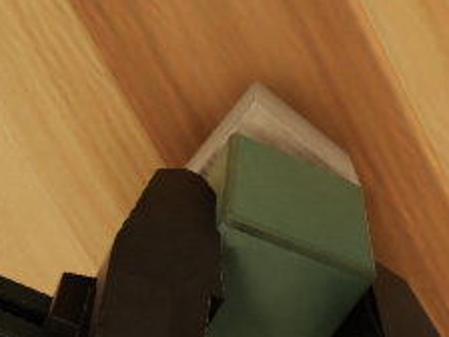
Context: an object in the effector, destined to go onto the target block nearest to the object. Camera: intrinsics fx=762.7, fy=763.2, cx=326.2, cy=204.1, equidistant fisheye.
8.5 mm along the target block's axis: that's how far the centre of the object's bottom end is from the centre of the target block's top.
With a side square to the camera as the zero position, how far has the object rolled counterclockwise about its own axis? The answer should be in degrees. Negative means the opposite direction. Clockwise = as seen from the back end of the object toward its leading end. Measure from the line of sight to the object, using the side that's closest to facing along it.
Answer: -26
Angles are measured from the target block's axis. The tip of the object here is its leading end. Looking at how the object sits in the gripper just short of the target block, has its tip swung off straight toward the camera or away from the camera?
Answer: Its tip has swung 16° toward the camera.
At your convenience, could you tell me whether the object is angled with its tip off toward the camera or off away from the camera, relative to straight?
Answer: Toward
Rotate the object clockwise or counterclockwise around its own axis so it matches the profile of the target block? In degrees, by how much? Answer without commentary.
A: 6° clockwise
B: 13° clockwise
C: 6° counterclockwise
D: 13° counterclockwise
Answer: B
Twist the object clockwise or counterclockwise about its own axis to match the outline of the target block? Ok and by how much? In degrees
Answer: 13° clockwise
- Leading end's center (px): [265, 212]
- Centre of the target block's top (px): [265, 198]
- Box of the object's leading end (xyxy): [172, 127, 363, 286]
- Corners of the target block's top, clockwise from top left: [254, 101], [364, 190], [276, 287], [167, 206]
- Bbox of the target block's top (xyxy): [167, 101, 364, 287]
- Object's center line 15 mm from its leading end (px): [265, 259]
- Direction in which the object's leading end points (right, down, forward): [-0.06, -0.57, 0.82]
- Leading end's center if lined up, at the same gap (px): [265, 211]
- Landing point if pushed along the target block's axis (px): [266, 199]
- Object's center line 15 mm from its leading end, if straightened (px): [265, 239]
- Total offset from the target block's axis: 0.4 mm
